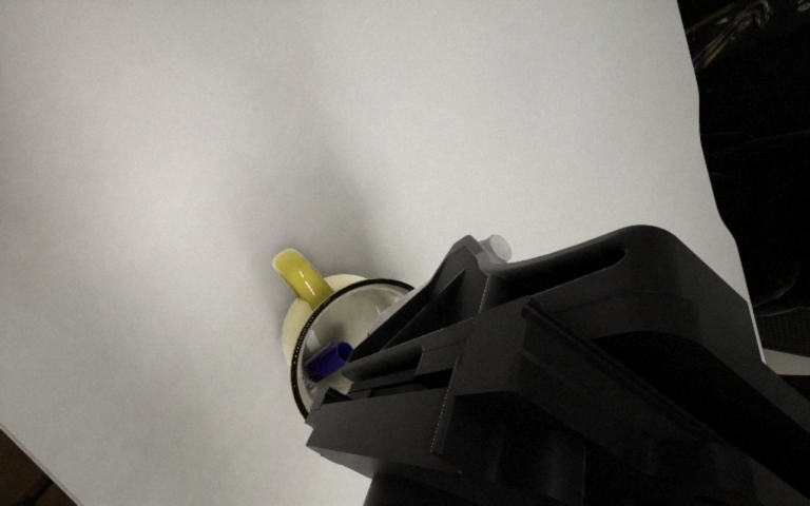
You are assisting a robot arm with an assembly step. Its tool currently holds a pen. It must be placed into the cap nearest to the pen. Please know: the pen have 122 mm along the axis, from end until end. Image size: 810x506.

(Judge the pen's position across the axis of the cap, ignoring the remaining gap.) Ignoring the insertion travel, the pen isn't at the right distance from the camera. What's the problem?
It's too far from the camera.

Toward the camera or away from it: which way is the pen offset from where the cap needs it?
Away

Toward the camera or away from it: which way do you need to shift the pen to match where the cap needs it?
Toward

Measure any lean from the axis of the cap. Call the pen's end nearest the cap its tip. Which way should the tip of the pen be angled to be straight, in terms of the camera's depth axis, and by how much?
Toward the camera, 15°
